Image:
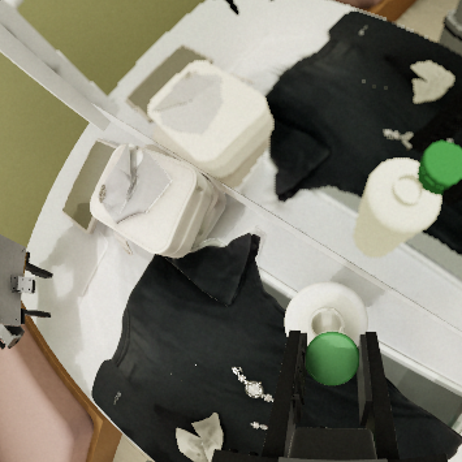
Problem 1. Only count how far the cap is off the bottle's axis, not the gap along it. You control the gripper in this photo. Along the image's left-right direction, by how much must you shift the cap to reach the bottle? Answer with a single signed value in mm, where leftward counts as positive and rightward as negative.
+4.4 mm
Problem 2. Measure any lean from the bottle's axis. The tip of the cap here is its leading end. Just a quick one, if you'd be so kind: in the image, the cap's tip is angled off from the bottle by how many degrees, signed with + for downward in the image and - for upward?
+6°
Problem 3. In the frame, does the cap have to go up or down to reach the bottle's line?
It has to go up in the frame.
